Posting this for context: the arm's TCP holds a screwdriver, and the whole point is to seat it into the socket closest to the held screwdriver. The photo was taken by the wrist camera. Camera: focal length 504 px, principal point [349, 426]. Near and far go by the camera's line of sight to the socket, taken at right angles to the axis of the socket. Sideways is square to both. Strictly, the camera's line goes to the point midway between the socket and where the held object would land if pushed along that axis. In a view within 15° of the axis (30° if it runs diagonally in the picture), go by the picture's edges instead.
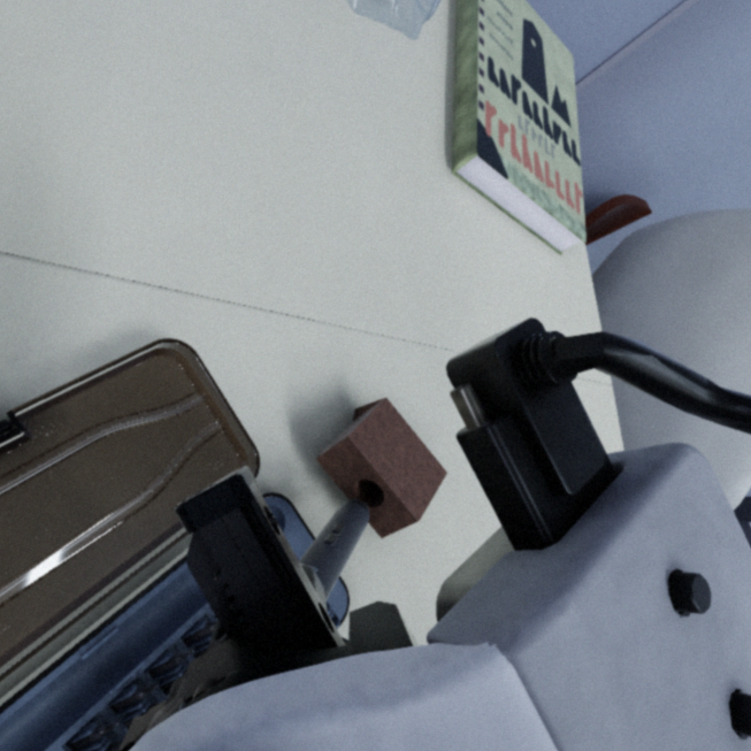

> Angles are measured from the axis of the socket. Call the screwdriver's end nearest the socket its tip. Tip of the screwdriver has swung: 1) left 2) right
1
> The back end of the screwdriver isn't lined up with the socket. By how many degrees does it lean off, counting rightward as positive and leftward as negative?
+2°
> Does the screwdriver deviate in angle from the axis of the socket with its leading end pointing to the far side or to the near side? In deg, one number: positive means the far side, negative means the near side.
21
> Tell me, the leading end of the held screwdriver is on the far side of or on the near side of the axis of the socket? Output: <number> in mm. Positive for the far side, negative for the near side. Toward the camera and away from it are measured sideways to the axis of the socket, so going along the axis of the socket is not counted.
4.5
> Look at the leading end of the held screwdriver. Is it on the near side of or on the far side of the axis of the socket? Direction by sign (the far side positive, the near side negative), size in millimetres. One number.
4.5
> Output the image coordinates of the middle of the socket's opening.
[368, 493]
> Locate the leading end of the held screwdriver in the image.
[363, 500]
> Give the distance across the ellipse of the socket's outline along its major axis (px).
33
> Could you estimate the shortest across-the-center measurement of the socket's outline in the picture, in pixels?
24
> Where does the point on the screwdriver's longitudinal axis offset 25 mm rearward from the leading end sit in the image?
[351, 517]
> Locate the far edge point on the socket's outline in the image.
[361, 502]
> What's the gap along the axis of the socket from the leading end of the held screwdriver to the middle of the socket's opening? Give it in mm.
1.9 mm
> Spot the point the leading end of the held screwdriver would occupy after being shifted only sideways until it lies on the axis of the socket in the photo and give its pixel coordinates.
[367, 495]
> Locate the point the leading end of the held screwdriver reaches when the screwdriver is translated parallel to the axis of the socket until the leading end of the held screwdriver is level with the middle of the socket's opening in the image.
[364, 498]
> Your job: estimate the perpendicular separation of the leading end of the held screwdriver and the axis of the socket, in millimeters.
4.5
